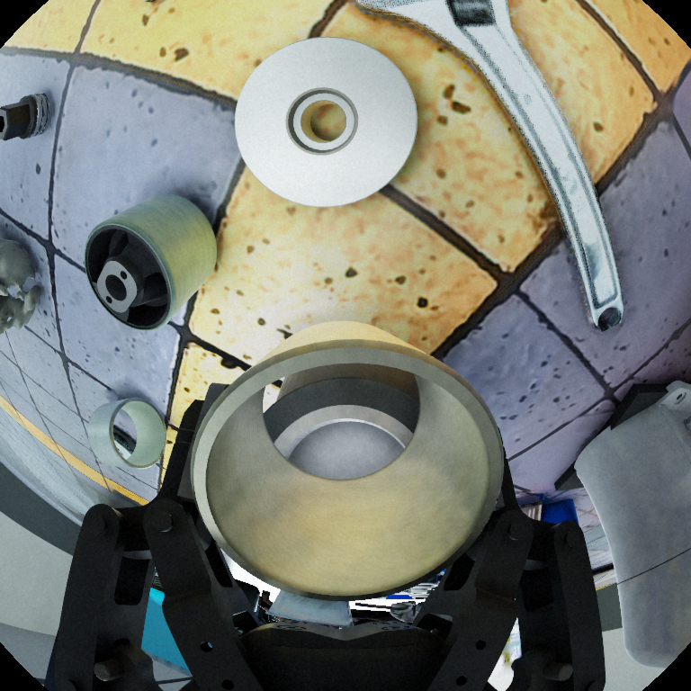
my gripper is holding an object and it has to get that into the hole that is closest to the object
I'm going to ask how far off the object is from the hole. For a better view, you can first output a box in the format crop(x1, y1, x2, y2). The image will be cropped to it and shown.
crop(190, 210, 620, 640)
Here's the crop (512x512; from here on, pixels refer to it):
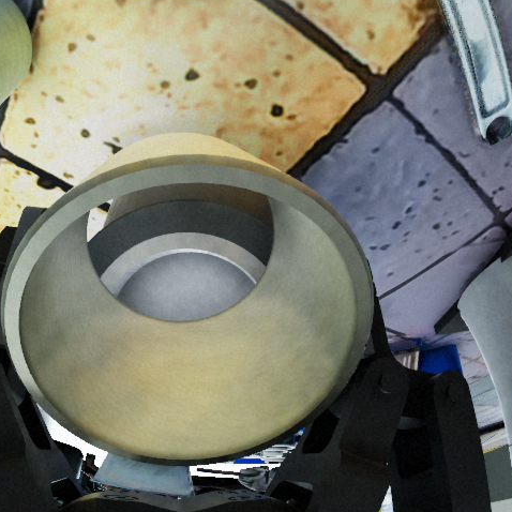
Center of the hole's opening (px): (185, 335)
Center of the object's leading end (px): (181, 240)
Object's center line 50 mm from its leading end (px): (189, 324)
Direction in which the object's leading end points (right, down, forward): [-0.04, -0.13, 0.99]

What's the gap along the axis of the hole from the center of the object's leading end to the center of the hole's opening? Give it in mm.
Can't tell exactly when looking along the axis: roughly 19 to 35 mm. A look from the side would settle it.
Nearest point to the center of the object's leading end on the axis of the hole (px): (176, 348)
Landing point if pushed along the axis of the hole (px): (188, 248)

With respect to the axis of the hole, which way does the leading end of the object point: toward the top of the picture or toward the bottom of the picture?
Up

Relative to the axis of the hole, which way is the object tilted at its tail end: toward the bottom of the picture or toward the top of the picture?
Down

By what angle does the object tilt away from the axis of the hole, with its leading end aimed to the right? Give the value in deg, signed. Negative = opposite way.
-7

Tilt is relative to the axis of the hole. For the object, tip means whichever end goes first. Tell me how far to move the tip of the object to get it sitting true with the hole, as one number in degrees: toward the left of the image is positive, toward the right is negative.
-7°

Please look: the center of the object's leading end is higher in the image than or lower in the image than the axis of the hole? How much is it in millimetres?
Higher, 35.0 mm

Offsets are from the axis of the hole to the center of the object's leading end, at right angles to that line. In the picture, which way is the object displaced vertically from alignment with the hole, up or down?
Up
